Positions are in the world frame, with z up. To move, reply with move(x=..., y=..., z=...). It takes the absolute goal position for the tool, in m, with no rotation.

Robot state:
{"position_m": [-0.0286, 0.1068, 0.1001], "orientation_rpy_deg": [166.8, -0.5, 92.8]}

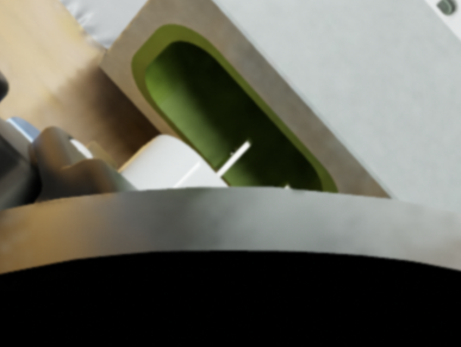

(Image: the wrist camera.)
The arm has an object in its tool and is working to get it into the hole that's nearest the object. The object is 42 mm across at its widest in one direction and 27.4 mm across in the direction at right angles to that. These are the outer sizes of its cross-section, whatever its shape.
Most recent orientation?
[166.8, -0.5, 92.8]
